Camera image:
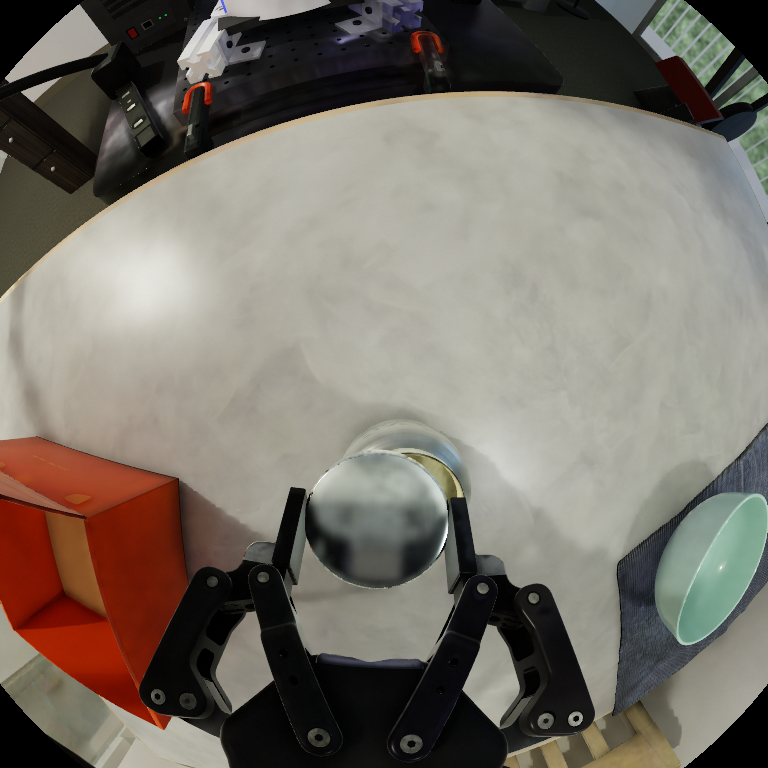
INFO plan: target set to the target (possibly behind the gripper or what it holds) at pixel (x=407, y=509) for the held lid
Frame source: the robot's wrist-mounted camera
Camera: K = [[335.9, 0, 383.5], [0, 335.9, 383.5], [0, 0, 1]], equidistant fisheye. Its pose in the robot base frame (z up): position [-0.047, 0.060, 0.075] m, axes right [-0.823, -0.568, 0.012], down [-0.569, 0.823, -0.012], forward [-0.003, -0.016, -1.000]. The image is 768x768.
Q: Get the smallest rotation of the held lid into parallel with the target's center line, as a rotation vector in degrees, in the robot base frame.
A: [-5, -4, 0]
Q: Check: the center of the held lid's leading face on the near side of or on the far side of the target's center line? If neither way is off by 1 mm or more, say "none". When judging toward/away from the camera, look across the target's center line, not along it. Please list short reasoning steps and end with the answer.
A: Leading end at x=377, y=517, target at x=407, y=509
Gap along the axis ≈ 11.2 mm
Pushed straight on, it lands at x=377, y=508
Its miss has a component of 3.9 px to the near side
Scale that way ≈ 1.85 px/mm
Offset = 3.9 / 1.85 = 2.1 mm
Answer: near side
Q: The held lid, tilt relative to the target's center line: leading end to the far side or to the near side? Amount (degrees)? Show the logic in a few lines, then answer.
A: Leading end at x=377, y=517
10 mm back along its center line: x=377, y=523
If it were straight, that would be at x=377, y=525
The difference has a component of 2.5 px to the near side
At about 2.07 px/mm, that's 2.5 / 2.07 = 1.2 mm
Its rear end leans asin(1.2 / 10) = 7° that way, so its leading end points to the far side
Answer: 7° to the far side
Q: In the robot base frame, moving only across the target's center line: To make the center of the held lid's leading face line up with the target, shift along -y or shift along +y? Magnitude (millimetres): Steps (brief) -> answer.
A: Move right ≈ 14.4 mm, along [-0.76, -0.65, 0.00]
Move to the far side ≈ 2.1 mm, along [-0.65, 0.76, 0.00]
y: 14.4 × -0.65 + 2.1 × 0.76 = -7.8 mm
Answer: 7.8 mm -y
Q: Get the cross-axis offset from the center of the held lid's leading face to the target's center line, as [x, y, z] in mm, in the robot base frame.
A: [-12.4, -7.7, 0.0]
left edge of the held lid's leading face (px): x=309, y=521
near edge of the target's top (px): x=401, y=452
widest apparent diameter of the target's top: 118 px
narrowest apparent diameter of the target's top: 107 px
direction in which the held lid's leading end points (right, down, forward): [-0.01, 0.13, 0.99]
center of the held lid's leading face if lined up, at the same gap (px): x=409, y=518
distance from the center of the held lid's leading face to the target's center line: 14.6 mm
